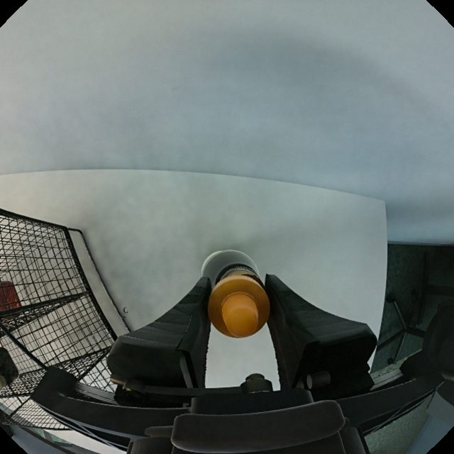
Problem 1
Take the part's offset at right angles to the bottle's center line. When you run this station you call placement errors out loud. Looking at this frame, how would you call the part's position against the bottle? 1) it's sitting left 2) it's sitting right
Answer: 1
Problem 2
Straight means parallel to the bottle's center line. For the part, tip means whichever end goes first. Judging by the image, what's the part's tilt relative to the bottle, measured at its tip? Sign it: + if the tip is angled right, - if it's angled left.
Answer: 7.3°
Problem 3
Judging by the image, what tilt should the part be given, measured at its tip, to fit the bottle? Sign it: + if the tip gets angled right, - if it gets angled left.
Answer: -7.3°
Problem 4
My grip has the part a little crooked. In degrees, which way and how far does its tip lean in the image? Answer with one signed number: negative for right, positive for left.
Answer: -7.3°
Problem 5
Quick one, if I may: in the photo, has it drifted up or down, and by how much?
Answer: Down, 2.2 mm
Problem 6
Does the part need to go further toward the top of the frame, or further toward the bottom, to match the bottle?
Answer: Further toward the top
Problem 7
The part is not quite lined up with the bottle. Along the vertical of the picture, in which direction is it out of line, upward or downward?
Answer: Downward
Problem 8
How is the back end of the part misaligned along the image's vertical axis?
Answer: Tilted up
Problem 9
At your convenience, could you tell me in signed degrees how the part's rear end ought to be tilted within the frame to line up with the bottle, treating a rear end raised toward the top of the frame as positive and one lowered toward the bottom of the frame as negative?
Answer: -3.5°
